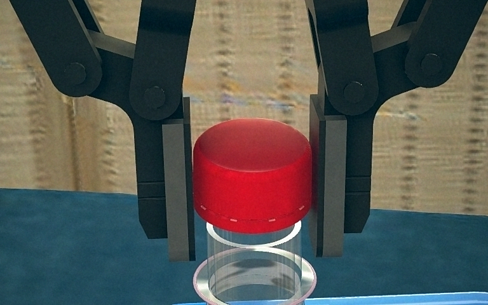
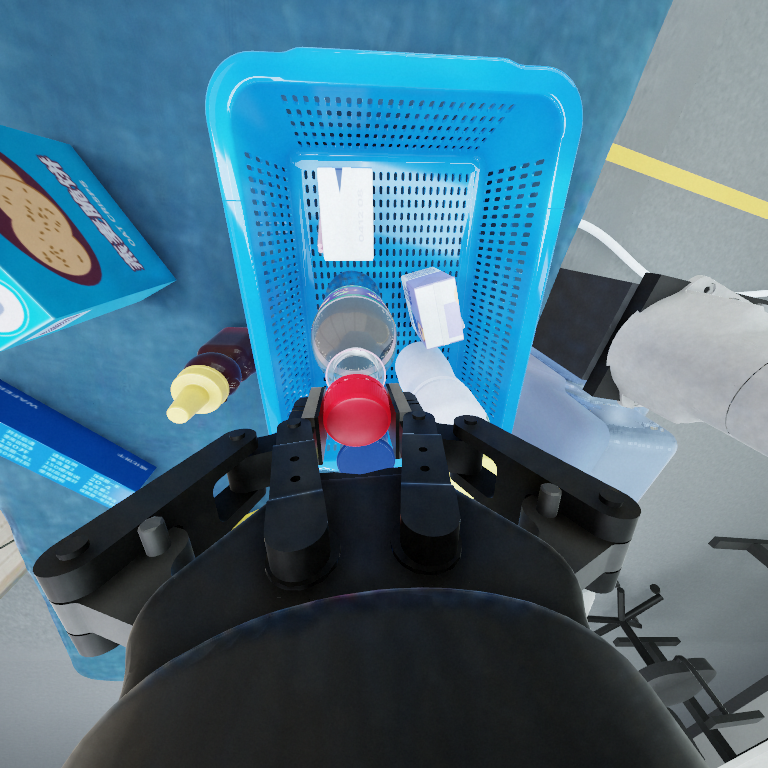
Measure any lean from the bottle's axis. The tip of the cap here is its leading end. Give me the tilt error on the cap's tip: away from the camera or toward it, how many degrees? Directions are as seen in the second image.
Toward the camera, 5.0°
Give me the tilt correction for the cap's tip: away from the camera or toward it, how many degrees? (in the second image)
Away from the camera, 5.0°
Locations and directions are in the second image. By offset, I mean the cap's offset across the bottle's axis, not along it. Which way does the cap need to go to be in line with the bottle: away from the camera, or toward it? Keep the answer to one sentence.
It needs to go toward the camera.
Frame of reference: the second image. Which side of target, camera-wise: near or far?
Far.
